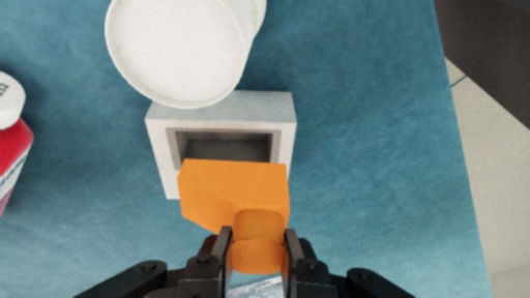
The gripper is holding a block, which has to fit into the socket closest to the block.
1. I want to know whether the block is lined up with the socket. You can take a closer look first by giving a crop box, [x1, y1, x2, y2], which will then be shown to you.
[140, 108, 330, 298]
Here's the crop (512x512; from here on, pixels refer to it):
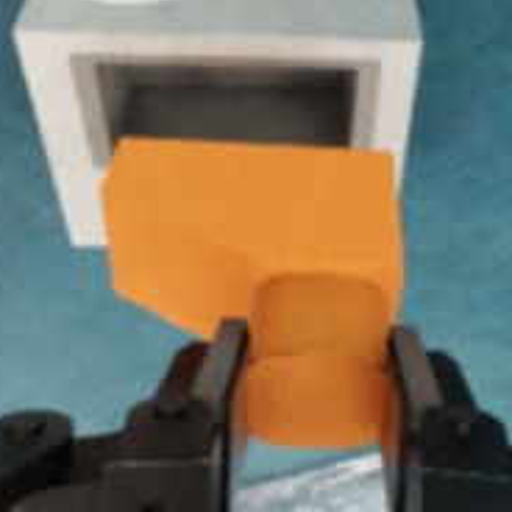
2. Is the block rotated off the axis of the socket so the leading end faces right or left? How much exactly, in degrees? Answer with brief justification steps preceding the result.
Leading end at [257, 196]
30 mm back along its center line: [244, 288]
If it were straight, that would be at [251, 301]
The difference has a component of 8.4 px left
At about 4.71 px/mm, that's 8.4 / 4.71 = 1.8 mm
Its back end leans asin(1.8 / 30) = 3° that way, so its leading end points right
So: 3° right
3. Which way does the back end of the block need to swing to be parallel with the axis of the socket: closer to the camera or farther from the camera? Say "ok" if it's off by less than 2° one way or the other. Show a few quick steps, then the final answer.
If it were straight, the block would be seen about 48° from end-on
It's seen about 41° from end-on
Its back end leans 48 - 41 = 7° closer to the camera, so its leading end points farther from the camera
So: Farther
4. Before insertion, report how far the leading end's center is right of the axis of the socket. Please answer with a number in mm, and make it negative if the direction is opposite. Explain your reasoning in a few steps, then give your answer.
Leading end at [257, 196], socket at [229, 117]
Gap along the axis ≈ 27.9 mm
Pushed straight in, it lands at [262, 119]
Its miss has a component of 32.5 px right
Scale that way ≈ 3.73 px/mm
Offset = 32.5 / 3.73 = 8.7 mm
So: 8.7
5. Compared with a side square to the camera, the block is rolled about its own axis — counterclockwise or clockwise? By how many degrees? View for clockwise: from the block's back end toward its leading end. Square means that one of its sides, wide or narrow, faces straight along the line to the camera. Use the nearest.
6° counterclockwise
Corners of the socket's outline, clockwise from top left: [93, 63], [358, 68], [349, 164], [113, 161]
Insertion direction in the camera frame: [-0.03, -0.67, 0.74]
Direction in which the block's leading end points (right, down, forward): [0.01, -0.56, 0.83]
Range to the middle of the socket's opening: 21.0 cm
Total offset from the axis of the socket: 8.7 mm
